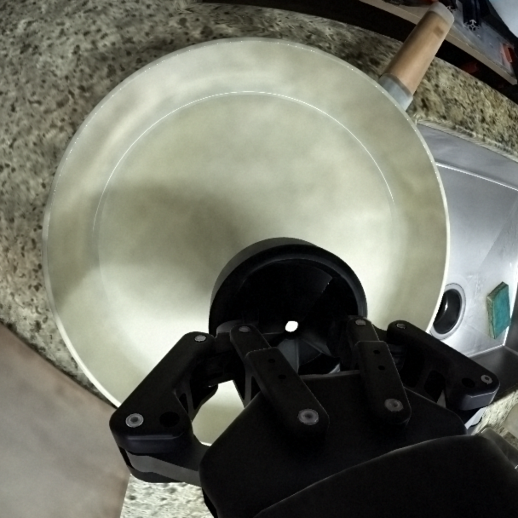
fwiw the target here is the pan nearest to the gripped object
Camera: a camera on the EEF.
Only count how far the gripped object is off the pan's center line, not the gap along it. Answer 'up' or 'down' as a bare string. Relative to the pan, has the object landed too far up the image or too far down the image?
down
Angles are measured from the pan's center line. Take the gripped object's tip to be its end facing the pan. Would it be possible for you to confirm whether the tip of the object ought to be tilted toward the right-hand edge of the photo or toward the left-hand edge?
It ought to be tilted toward the left-hand edge.
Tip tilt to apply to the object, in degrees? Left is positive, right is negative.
+6°
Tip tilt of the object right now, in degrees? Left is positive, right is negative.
-6°
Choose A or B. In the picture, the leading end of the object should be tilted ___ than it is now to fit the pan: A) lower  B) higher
A
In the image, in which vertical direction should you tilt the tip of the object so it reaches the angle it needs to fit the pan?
Down
